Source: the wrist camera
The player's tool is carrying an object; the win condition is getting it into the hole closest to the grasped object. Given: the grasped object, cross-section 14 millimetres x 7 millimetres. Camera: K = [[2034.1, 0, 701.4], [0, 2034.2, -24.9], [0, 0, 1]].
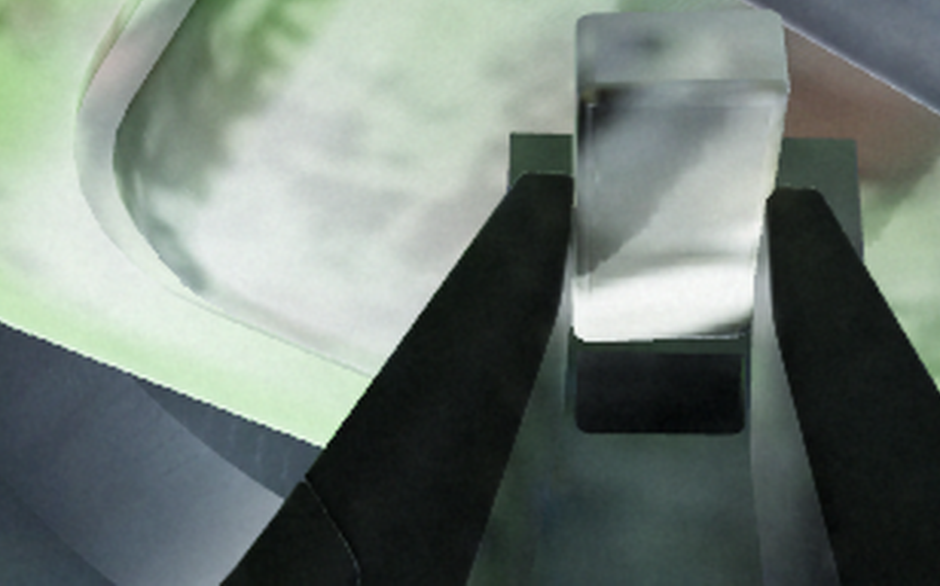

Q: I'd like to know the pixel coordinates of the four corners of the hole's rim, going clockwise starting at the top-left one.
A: [576, 351], [743, 353], [746, 435], [574, 433]
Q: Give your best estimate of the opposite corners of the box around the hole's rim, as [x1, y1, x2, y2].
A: [574, 351, 746, 435]
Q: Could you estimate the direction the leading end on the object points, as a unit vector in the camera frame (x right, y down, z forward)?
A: [-0.06, 0.63, 0.77]
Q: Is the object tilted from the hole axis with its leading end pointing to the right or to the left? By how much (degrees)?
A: 0°
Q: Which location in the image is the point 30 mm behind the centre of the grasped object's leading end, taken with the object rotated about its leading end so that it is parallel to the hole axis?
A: [676, 74]
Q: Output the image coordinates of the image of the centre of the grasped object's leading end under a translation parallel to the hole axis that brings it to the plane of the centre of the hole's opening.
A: [651, 454]
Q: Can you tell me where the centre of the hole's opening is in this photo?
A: [660, 393]
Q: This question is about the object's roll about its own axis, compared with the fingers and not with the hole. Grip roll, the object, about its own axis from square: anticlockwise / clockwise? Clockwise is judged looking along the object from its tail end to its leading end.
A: anticlockwise
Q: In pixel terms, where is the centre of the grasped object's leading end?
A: [661, 305]
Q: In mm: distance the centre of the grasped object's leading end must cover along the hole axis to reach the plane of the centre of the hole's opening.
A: 25 mm
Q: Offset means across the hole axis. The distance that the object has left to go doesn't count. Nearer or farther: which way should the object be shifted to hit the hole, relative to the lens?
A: Farther
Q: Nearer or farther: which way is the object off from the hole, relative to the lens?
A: Nearer
